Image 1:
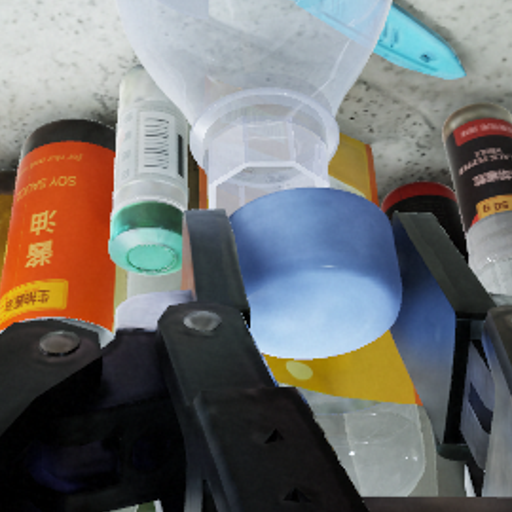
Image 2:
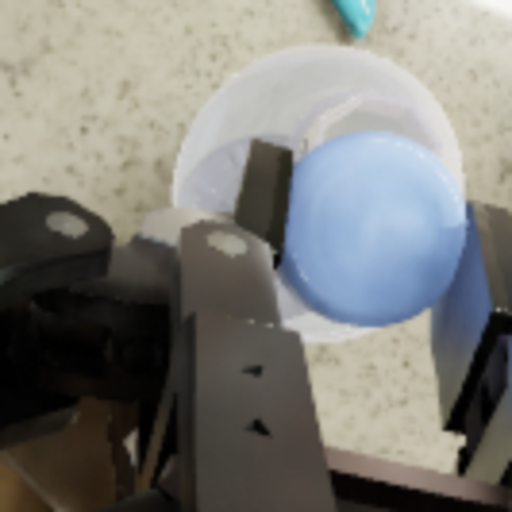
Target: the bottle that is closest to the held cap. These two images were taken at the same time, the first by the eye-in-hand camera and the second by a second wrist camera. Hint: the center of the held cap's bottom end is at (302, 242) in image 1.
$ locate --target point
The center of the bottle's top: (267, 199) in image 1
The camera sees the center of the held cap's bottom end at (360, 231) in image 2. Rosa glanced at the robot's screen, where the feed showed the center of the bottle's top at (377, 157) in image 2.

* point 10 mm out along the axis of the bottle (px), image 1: (270, 239)
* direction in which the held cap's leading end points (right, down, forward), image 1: [-0.02, -0.68, 0.73]
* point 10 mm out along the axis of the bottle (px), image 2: (388, 150)
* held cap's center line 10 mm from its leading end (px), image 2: (369, 229)
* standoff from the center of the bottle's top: 22.1 mm
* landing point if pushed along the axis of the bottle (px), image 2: (339, 237)
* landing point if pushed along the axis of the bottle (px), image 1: (293, 147)
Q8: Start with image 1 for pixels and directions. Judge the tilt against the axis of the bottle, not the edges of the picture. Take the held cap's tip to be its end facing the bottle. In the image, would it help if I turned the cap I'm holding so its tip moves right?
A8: Yes
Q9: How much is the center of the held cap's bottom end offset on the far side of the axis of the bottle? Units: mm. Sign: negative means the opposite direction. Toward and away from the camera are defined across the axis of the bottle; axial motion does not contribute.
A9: -16.3
